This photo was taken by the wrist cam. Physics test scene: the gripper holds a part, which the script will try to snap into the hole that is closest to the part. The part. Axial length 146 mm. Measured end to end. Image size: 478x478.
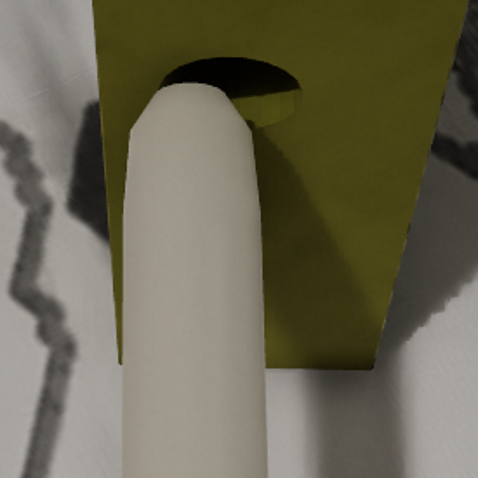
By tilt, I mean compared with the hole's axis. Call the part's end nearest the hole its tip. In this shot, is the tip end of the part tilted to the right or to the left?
It's tilted to the left.

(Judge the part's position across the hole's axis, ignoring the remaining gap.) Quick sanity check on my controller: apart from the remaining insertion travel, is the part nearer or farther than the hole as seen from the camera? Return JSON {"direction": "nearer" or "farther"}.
{"direction": "nearer"}

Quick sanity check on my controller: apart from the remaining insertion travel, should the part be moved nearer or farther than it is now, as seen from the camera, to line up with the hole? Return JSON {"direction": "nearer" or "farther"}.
{"direction": "farther"}
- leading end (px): (190, 99)
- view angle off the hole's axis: 52°
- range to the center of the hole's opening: 14.7 cm
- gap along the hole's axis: 2.0 mm
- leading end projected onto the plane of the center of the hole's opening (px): (190, 82)
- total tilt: 2°
